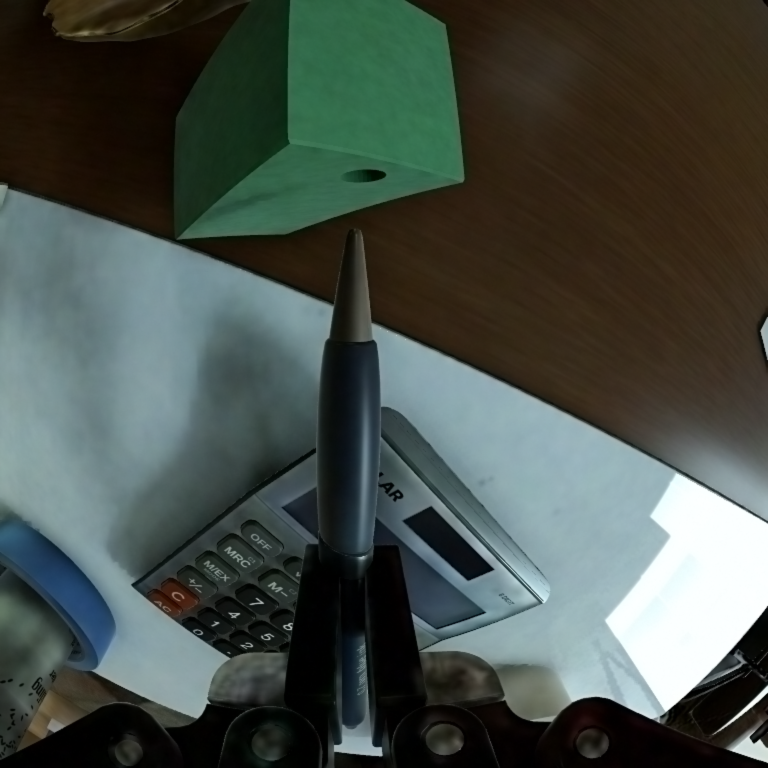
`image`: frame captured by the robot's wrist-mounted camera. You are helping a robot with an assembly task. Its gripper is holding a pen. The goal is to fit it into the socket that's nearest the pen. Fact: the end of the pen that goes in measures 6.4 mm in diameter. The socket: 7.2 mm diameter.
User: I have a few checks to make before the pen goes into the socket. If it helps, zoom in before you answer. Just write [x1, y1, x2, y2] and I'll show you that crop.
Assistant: [160, 80, 560, 480]
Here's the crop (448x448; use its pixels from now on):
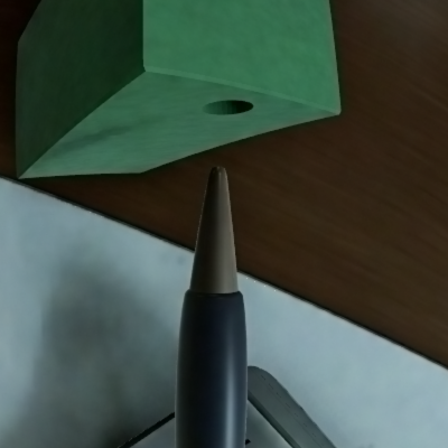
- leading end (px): (218, 166)
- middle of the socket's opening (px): (227, 107)
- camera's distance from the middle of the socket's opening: 6.1 cm
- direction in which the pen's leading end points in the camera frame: [0.06, -0.96, -0.26]
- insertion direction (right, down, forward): [-0.06, -0.96, -0.26]
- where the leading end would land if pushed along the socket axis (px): (214, 103)
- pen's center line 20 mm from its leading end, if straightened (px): (228, 315)
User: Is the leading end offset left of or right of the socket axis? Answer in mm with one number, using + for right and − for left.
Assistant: -1.7
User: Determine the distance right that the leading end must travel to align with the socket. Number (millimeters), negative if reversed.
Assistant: 1.7
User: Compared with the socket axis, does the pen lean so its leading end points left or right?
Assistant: right
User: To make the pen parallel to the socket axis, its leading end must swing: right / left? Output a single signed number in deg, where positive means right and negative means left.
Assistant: -7
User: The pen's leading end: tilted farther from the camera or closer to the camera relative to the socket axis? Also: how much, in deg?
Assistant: 1° closer
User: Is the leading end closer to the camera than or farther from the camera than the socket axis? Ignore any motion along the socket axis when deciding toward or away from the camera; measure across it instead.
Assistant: closer
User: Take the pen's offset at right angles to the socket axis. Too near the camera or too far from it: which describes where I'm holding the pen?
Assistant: Too near the camera.
